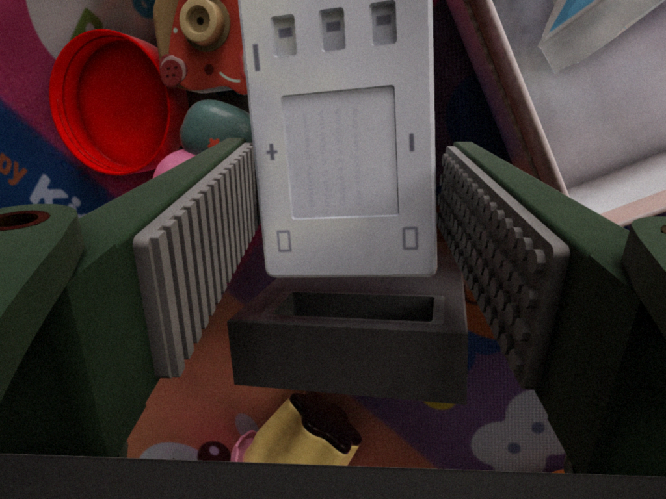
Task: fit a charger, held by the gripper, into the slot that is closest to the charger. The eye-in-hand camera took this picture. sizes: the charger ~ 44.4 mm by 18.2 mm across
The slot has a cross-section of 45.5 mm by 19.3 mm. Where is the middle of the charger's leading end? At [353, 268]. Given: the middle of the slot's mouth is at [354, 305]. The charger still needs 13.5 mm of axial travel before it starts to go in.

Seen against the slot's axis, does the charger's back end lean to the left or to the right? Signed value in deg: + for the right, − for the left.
-1
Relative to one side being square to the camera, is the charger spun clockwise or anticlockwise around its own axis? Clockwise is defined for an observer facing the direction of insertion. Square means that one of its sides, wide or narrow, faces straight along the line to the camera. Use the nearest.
clockwise
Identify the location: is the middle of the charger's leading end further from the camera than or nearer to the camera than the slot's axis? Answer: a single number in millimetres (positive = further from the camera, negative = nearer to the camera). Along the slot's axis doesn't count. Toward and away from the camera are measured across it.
-7.6
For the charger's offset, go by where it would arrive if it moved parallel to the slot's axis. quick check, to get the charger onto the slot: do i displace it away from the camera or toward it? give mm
away from the camera, 7.6 mm
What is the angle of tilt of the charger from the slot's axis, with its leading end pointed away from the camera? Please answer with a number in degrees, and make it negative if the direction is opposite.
-1
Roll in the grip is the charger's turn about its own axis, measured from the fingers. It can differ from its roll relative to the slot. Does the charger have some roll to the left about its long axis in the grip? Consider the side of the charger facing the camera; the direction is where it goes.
yes
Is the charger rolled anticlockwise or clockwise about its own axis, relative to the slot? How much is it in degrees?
2° anticlockwise
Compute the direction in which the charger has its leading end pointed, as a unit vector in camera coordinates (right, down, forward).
[0.07, 0.97, 0.22]
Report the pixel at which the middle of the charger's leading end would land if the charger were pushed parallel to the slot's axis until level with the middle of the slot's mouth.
[355, 315]
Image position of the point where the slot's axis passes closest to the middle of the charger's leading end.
[352, 261]
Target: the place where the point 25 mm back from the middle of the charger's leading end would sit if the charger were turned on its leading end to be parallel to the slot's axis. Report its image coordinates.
[349, 176]
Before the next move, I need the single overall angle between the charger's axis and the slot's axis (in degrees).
2
